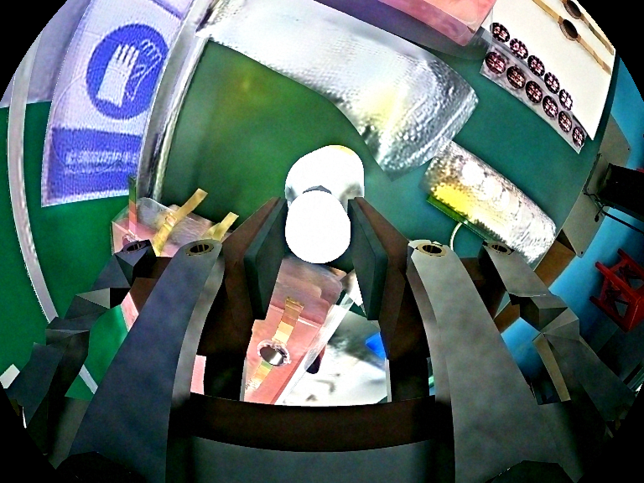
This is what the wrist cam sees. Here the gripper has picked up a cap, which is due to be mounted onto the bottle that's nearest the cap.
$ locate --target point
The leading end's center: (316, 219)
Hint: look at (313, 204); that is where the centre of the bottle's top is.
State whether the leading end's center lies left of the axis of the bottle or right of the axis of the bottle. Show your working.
Leading end at (316, 219), bottle at (313, 204)
Gap along the axis ≈ 52.6 mm
Pushed straight on, it lands at (334, 197)
Its miss has a component of 21.0 px right
Scale that way ≈ 1.41 px/mm
Offset = 21.0 / 1.41 = 14.9 mm
=> Right
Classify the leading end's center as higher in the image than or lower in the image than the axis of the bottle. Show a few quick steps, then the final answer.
Leading end at (316, 219), bottle at (313, 204)
Gap along the axis ≈ 52.6 mm
Pushed straight on, it lands at (334, 197)
Its miss has a component of 8.2 px up in the image
Scale that way ≈ 1.4 px/mm
Offset = 8.2 / 1.4 = 5.9 mm
=> Higher
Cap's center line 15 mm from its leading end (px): (316, 230)
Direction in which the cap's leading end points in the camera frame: [-0.02, -0.39, 0.92]
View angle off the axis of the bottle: 20°
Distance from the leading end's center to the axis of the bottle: 16.0 mm
